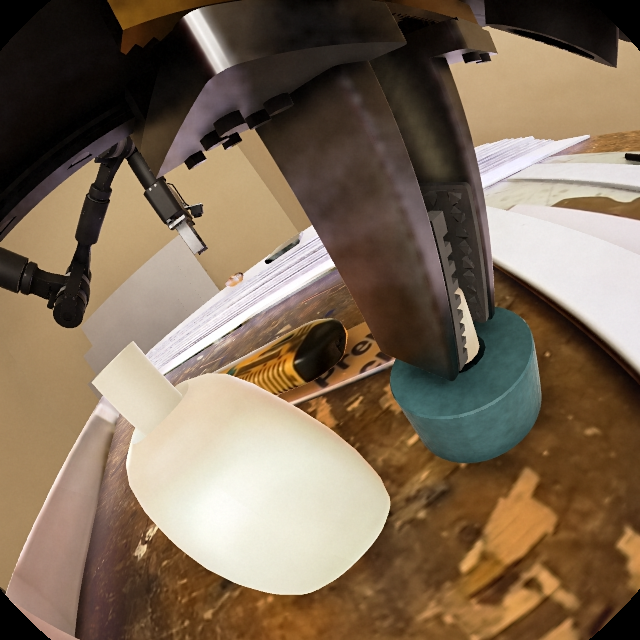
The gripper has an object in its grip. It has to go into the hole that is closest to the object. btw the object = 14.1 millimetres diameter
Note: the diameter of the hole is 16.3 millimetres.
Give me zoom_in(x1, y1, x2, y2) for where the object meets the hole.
zoom_in(400, 320, 500, 420)
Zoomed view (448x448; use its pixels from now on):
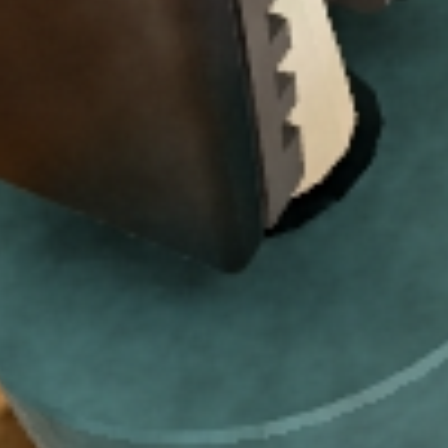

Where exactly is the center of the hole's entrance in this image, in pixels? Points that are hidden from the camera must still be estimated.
x=259, y=148

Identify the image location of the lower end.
x=245, y=129

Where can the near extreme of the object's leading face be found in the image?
x=275, y=207

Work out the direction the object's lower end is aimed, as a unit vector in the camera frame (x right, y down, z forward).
[0.48, 0.76, 0.44]

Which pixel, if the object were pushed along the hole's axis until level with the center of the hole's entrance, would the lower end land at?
x=254, y=151

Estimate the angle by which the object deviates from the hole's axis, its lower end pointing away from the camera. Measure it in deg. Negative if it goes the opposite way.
5
